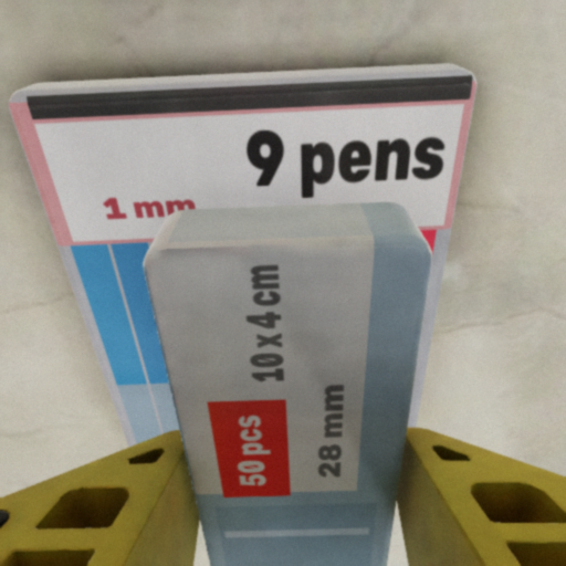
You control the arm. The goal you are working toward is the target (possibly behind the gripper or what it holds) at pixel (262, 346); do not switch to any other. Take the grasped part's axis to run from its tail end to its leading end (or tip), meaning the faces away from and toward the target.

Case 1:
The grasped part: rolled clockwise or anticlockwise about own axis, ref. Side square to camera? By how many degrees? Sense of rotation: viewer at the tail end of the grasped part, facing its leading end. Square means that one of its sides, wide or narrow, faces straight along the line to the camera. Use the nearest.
0 deg
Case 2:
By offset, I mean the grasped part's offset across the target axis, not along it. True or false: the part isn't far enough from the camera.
True
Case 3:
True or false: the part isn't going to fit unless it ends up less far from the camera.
False
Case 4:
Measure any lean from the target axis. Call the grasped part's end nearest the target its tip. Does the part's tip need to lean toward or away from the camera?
It needs to lean toward the camera.
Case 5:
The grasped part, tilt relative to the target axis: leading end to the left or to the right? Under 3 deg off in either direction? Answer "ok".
ok
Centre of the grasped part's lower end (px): [293, 430]
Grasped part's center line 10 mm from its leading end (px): [295, 472]
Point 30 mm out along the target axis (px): [259, 433]
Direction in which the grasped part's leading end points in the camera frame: [0.00, -0.52, 0.86]
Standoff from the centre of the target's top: 36 mm
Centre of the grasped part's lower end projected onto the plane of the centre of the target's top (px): [289, 323]
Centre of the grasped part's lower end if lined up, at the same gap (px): [258, 456]
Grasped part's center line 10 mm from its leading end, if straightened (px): [295, 473]
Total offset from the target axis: 11 mm
